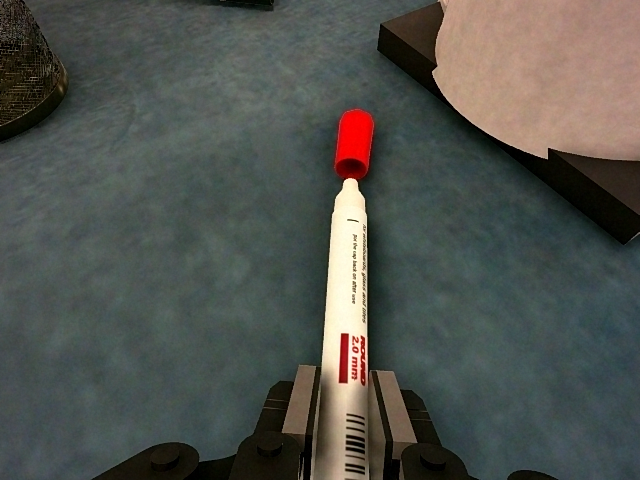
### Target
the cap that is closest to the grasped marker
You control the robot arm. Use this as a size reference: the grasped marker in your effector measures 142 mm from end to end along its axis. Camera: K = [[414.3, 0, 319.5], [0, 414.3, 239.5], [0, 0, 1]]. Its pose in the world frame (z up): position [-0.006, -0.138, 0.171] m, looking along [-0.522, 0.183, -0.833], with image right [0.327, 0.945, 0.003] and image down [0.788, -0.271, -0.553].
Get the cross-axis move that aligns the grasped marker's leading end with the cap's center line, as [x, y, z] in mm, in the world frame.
[-0.1, -0.2, -0.2]
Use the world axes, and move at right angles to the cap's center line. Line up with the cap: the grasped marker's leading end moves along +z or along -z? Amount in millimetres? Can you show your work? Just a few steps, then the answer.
Move right ≈ -0.2 mm, along [0.45, 0.89, -0.02]
Move farther from the camera ≈ 0.2 mm, along [-0.01, -0.02, -1.00]
z: -0.2 × -0.02 + 0.2 × -1.0 = -0.2 mm
Final answer: -z, 0.2 mm
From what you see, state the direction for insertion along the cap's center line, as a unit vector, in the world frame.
[-0.89, 0.45, 0.00]
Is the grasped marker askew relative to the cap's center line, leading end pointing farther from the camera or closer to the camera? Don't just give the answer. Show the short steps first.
Leading end at (350, 174)
50 mm back along its center line: (347, 264)
If it were straight, that would be at (339, 269)
The difference has a component of 5.9 px closer to the camera
At about 1.3 px/mm, that's 5.9 / 1.3 = 4.5 mm
Its tail end leans asin(4.5 / 50) = 5° that way, so its leading end points farther from the camera
Final answer: farther
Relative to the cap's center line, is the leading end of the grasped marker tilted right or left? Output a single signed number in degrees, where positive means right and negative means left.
-3
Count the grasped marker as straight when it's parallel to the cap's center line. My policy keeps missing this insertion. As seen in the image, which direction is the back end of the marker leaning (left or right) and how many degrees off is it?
Right, 3 degrees
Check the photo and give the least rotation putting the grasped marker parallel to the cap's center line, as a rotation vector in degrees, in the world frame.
[2, 5, -4]
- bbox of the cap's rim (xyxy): [336, 158, 365, 179]
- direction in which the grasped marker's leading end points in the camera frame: [0.07, -0.78, 0.62]
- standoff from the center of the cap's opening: 3.5 mm
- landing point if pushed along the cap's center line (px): (351, 168)
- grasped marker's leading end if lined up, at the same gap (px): (350, 174)
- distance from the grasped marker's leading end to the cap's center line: 0.3 mm
